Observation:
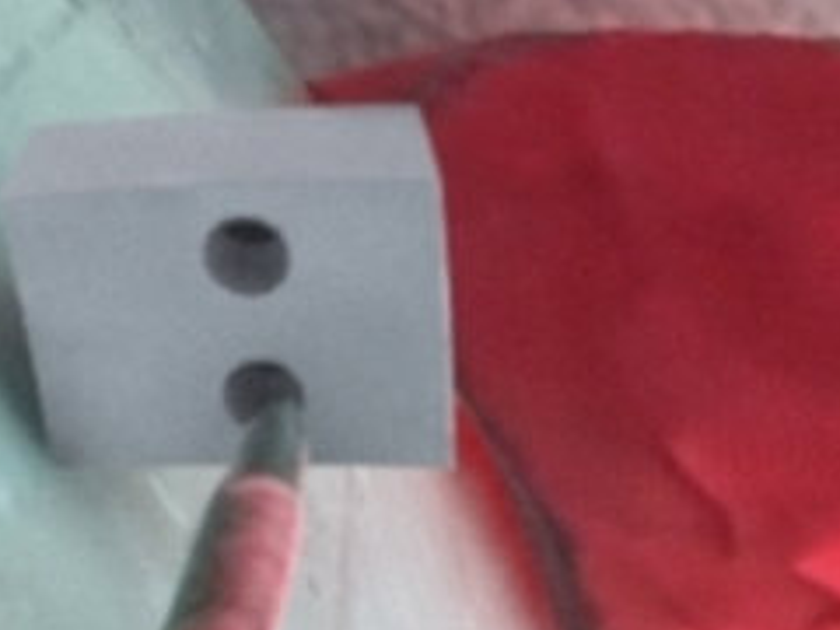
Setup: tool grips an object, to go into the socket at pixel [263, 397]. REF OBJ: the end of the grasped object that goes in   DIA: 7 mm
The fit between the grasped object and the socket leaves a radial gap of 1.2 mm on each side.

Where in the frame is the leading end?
[285, 411]

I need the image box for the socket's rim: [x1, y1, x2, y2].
[222, 359, 305, 434]

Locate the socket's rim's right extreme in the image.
[306, 402]

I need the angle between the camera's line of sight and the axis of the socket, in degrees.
26 degrees

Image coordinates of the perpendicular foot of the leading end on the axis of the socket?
[258, 478]

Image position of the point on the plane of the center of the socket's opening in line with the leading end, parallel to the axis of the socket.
[287, 335]

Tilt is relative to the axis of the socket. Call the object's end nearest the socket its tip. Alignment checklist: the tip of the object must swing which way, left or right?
left

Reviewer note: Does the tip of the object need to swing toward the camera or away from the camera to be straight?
The tip needs to swing 2° toward the camera.

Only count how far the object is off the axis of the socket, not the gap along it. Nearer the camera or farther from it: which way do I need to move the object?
Farther from it.

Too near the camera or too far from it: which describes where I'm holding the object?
Too near the camera.
